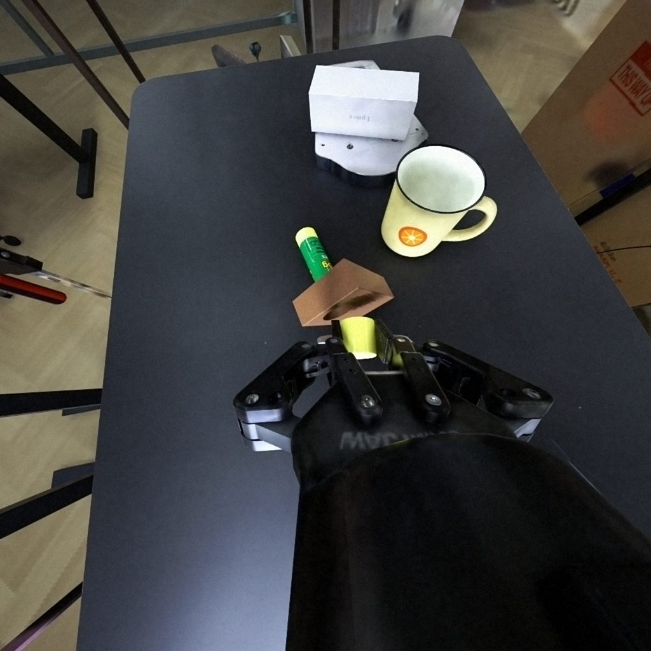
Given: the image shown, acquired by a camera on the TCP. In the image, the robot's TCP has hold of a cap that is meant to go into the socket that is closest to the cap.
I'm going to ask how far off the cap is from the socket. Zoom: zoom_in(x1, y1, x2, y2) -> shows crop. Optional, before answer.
zoom_in(290, 250, 410, 370)
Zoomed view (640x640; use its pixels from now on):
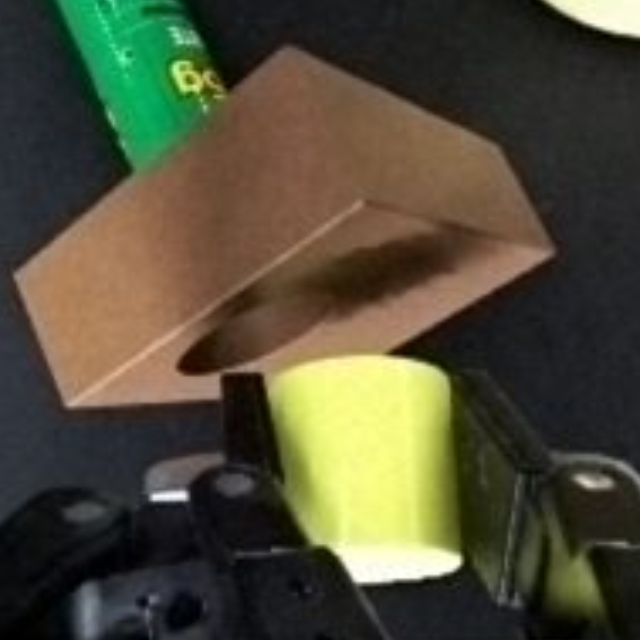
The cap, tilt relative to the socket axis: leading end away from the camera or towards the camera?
Away
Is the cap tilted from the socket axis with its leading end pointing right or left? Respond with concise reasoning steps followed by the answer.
Leading end at (355, 388)
20 mm back along its center line: (360, 507)
If it were straight, that would be at (407, 498)
The difference has a component of 46.2 px left
At about 6.32 px/mm, that's 46.2 / 6.32 = 7.3 mm
Its back end leans asin(7.3 / 20) = 21° that way, so its leading end points right
So: Right
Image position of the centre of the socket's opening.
(255, 335)
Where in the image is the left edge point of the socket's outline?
(178, 372)
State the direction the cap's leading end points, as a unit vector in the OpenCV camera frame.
[0.00, -0.95, 0.31]
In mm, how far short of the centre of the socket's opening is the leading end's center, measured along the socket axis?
19.0 mm
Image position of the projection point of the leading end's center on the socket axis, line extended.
(298, 428)
